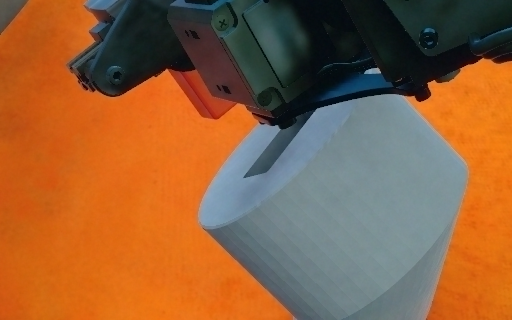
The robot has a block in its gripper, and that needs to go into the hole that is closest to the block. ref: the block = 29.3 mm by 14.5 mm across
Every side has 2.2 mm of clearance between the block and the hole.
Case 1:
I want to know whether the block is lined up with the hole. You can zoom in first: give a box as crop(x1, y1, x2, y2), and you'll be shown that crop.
crop(180, 20, 370, 210)
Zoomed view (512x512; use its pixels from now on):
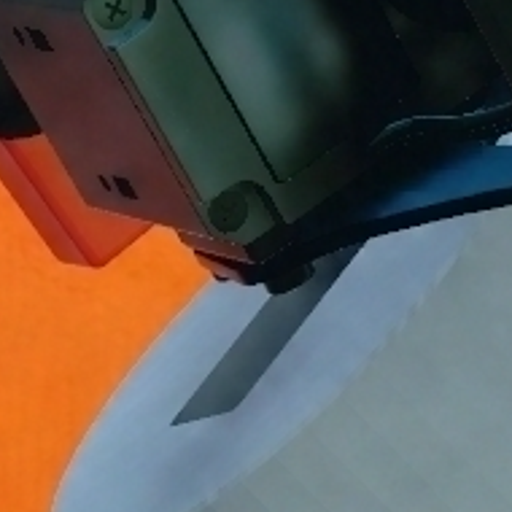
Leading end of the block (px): x=165, y=200
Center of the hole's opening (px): x=274, y=324
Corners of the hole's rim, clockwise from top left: x=312, y=243, x=383, y=220, x=234, y=410, x=166, y=427
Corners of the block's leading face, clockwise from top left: x=60, y=267, x=230, y=129, x=272, y=132, x=98, y=274
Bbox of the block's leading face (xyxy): [60, 129, 272, 274]
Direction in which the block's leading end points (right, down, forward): [0.56, 0.78, 0.29]
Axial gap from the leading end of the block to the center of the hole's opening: 21.4 mm
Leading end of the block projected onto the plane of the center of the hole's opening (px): x=279, y=315
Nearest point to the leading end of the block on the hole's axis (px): x=160, y=209
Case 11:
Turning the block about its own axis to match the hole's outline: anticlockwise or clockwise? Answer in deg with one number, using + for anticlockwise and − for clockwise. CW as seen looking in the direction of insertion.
13
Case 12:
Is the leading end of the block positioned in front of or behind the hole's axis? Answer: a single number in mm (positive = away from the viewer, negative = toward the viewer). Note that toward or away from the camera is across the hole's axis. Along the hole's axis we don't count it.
1.4
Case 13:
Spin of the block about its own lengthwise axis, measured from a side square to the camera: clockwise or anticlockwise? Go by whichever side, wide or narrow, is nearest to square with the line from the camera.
Anticlockwise
